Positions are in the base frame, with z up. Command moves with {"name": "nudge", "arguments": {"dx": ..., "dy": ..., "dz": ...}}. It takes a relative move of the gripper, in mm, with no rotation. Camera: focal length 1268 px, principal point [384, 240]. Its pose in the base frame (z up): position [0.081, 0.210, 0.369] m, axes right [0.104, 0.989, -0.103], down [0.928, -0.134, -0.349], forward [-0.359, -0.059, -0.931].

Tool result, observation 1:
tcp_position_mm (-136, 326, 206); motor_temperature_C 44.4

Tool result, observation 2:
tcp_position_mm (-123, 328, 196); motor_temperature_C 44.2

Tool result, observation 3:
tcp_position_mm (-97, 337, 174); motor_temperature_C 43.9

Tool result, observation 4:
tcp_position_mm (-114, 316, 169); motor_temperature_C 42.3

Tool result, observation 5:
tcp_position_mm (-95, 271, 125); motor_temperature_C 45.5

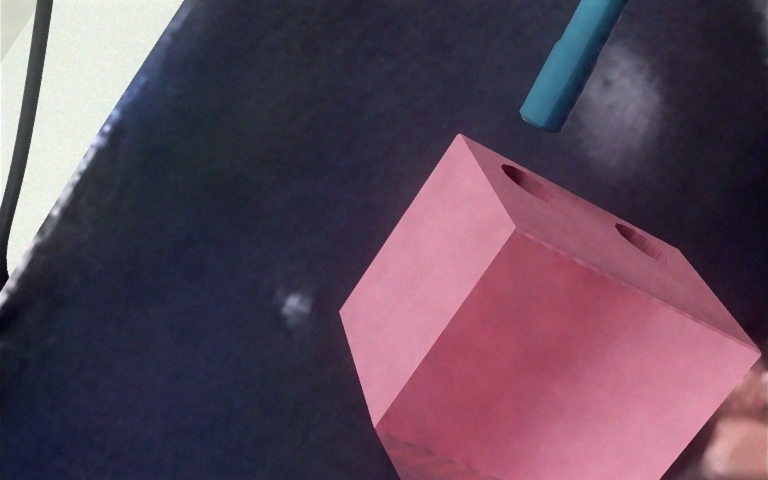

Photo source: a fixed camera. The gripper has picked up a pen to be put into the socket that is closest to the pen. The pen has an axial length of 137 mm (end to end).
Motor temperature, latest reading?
45.5 C
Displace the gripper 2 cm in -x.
{"name": "nudge", "arguments": {"dx": -20, "dy": 0, "dz": 0}}
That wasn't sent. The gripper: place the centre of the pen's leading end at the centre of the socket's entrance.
{"name": "nudge", "arguments": {"dx": 14, "dy": -4, "dz": -1}}
